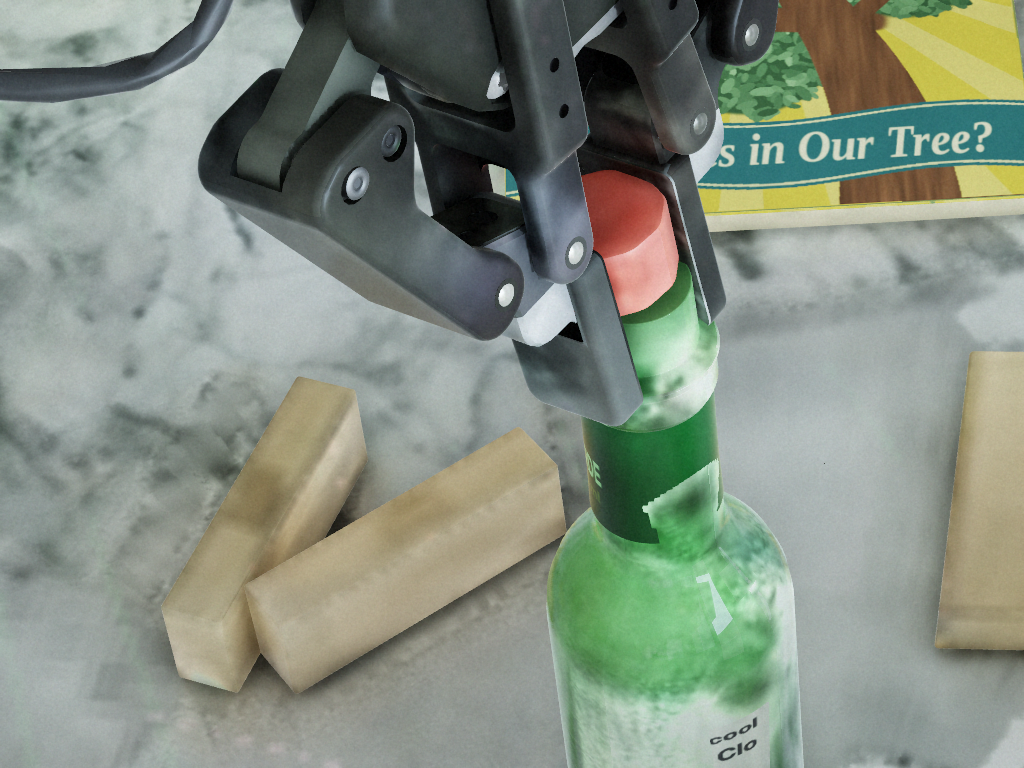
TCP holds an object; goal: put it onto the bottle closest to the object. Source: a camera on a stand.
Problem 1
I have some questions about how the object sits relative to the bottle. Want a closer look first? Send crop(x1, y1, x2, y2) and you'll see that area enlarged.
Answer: crop(500, 160, 760, 420)
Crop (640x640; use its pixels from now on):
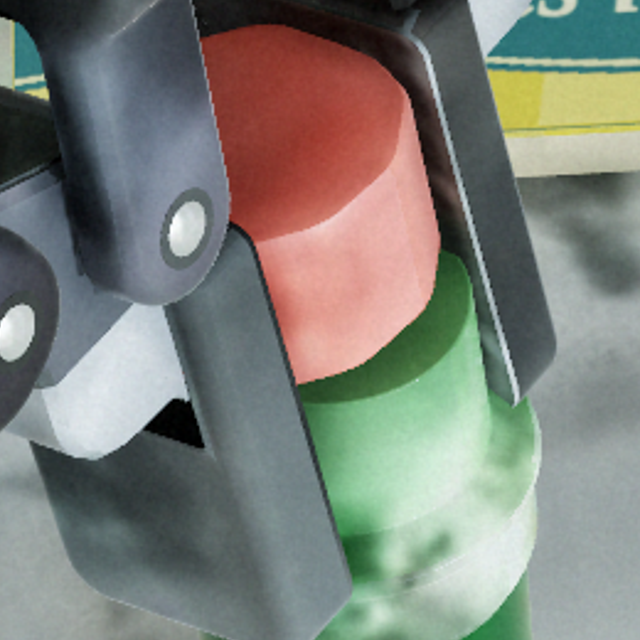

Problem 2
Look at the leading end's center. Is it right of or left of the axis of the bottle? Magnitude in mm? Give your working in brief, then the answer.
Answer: Leading end at (277, 279), bottle at (330, 302)
Gap along the axis ≈ 2.4 mm
Pushed straight on, it lands at (280, 303)
Its miss has a component of 49.7 px left
Scale that way ≈ 13.94 px/mm
Offset = 49.7 / 13.94 = 3.6 mm
So: 3.6 mm left

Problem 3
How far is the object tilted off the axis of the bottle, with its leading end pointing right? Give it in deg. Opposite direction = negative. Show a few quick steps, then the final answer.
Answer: Leading end at (277, 279)
10 mm back along its center line: (255, 177)
If it were straight, that would be at (266, 180)
The difference has a component of 11.3 px left
At about 14.13 px/mm, that's 11.3 / 14.13 = 0.8 mm
Its rear end leans asin(0.8 / 10) = 5° that way, so its leading end points right
So: 5

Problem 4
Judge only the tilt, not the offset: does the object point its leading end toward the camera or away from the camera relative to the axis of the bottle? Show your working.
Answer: If it were straight, the object would be seen about 44° from end-on
It's seen about 48° from end-on
Its rear end leans 48 - 44 = 4° away from the camera, so its leading end points toward the camera
So: toward
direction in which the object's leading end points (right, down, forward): [0.18, 0.70, 0.69]
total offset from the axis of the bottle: 3.6 mm
